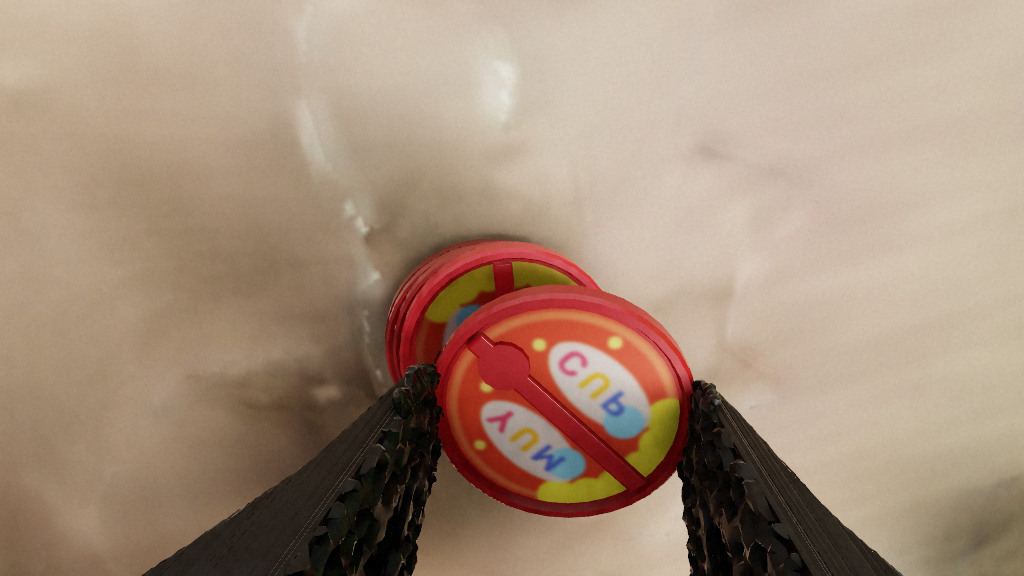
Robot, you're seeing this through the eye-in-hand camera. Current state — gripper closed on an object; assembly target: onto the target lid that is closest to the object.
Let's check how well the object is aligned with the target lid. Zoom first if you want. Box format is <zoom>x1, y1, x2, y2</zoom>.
<zoom>360, 146, 790, 576</zoom>
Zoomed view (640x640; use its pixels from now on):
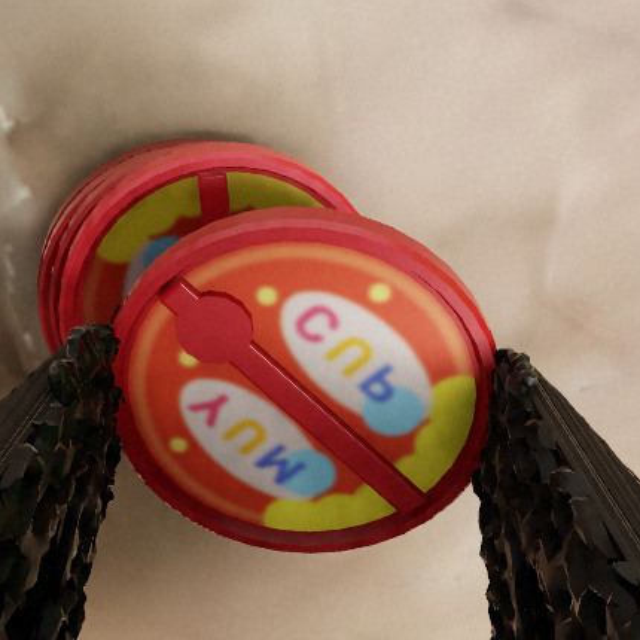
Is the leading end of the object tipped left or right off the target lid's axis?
Right
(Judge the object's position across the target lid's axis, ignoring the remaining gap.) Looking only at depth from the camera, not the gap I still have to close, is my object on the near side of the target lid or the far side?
It's on the far side.
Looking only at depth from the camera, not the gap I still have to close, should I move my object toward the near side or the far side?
Toward the near side.
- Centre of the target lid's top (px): [226, 312]
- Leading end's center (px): [298, 384]
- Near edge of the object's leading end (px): [234, 214]
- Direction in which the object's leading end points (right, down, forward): [0.11, -0.39, 0.92]
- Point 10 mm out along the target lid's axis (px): [236, 343]
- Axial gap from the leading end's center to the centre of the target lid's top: 20 mm
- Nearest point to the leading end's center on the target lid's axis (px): [249, 380]
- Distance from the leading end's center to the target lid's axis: 7 mm
